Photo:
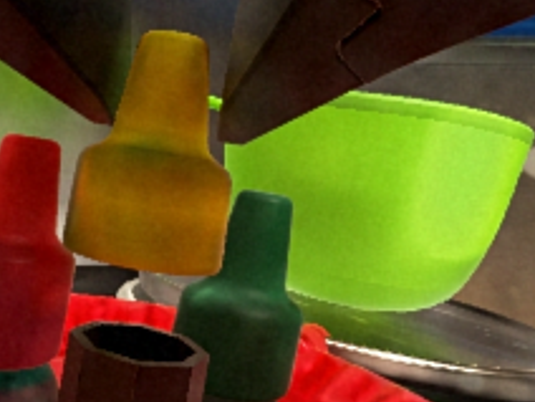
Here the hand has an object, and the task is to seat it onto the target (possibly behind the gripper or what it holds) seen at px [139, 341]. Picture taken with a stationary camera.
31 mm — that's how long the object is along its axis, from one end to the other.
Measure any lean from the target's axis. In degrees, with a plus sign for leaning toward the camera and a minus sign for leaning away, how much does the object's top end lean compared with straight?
-2°

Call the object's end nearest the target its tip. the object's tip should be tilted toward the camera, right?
no

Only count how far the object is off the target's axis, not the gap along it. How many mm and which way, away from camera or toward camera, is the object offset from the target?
9.8 mm away from the camera.
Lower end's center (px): x=139, y=261
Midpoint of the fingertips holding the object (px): x=162, y=112
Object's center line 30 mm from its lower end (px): x=175, y=40
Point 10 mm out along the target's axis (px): x=153, y=257
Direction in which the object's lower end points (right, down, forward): [-0.16, 0.99, -0.04]
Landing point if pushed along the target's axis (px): x=129, y=318
